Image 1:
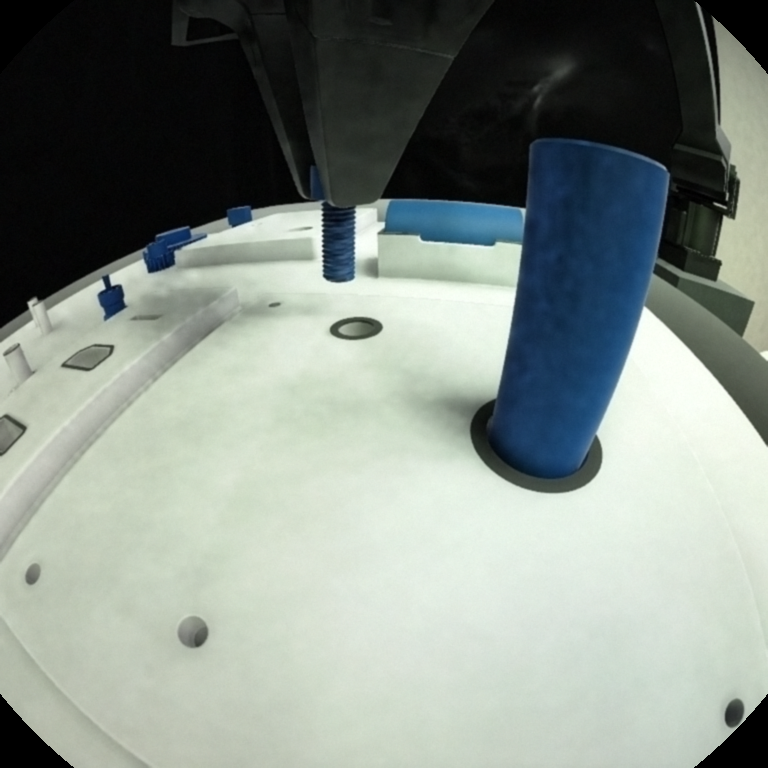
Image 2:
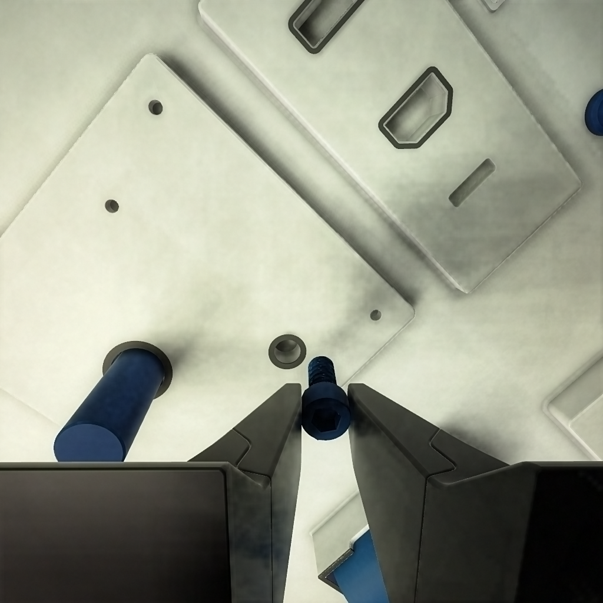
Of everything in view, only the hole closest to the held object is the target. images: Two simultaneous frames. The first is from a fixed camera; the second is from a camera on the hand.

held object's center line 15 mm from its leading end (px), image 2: [323, 391]
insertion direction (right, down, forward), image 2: [-0.10, -0.30, 0.95]
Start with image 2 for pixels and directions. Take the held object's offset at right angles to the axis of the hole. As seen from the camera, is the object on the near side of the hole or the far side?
far
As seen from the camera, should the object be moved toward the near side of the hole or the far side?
near
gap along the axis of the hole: 10.2 mm
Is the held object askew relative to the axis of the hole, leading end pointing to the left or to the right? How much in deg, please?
6° right
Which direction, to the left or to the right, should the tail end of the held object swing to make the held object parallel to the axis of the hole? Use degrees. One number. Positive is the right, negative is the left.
6
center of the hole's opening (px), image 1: [356, 327]
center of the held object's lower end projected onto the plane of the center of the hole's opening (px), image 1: [341, 313]
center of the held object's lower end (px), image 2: [320, 366]
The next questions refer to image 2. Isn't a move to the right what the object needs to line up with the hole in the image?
No
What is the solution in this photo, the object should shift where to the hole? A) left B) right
A
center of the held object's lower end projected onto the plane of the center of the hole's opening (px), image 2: [316, 353]
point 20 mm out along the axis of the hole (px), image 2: [291, 380]
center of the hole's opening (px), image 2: [287, 352]
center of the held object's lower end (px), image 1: [338, 277]
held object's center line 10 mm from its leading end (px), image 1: [338, 239]
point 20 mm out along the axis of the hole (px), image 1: [351, 245]
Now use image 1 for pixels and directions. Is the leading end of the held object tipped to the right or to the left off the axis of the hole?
left
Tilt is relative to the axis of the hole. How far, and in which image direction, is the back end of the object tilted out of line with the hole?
3° to the right
